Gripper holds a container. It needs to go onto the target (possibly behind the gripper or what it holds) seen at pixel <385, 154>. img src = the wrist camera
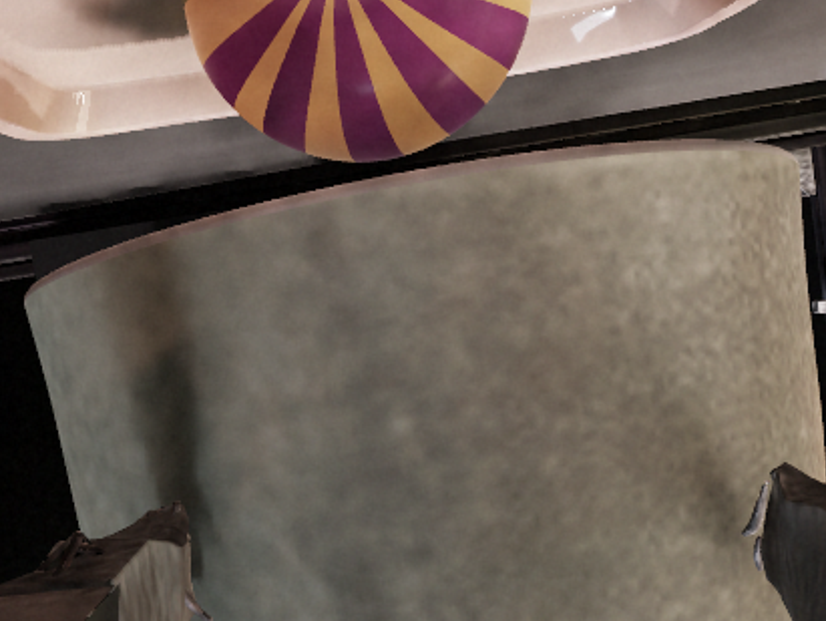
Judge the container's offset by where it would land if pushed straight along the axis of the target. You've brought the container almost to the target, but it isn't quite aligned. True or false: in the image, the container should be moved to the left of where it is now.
True

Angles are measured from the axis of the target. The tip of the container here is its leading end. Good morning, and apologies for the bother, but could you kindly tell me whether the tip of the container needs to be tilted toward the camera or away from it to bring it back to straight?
Toward

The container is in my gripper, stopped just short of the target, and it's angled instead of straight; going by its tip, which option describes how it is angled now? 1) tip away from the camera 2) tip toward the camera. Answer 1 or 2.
1

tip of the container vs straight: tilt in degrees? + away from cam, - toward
+6°
